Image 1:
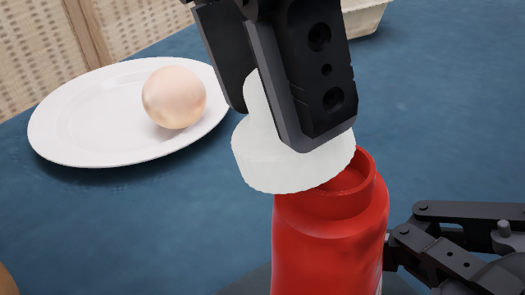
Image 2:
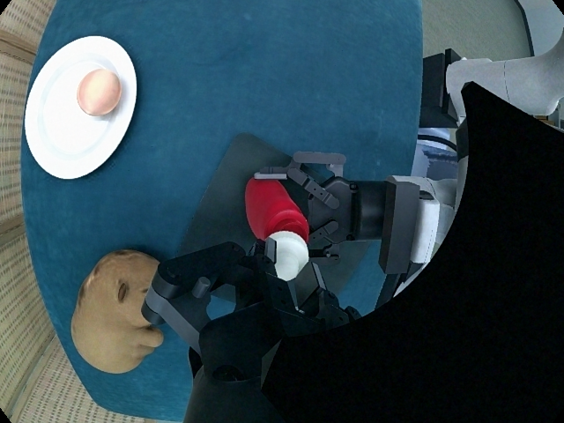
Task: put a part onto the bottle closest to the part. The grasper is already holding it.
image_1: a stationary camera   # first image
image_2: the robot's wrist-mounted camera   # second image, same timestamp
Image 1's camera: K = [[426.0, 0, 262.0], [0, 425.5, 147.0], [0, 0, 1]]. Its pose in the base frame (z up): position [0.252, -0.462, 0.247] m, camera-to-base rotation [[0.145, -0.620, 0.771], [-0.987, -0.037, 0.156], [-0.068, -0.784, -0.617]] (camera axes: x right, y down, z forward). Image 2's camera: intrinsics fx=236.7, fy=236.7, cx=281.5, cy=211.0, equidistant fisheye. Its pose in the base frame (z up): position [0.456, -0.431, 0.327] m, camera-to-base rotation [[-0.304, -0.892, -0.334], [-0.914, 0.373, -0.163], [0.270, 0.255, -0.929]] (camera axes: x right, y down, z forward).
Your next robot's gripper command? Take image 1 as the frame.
Tilt the part's back end 14° to the right and 4° toward the viewer, pivoting on its leading end. Shift the part 11.5 mm to the right and 4.2 mm away from the viewer. Then push it straight on.
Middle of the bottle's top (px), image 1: (331, 164)
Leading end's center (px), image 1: (297, 155)
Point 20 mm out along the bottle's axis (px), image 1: (333, 117)
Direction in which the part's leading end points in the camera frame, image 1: [0.30, 0.81, 0.51]
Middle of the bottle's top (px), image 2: (292, 239)
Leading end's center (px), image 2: (284, 252)
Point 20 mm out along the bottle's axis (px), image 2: (300, 248)
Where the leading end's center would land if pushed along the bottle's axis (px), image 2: (281, 249)
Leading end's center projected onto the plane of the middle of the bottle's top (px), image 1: (297, 172)
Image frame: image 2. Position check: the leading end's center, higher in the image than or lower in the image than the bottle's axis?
Lower
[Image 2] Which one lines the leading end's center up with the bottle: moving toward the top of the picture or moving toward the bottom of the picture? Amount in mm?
8.1 mm up
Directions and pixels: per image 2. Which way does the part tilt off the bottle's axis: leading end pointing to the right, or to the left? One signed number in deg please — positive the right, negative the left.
15
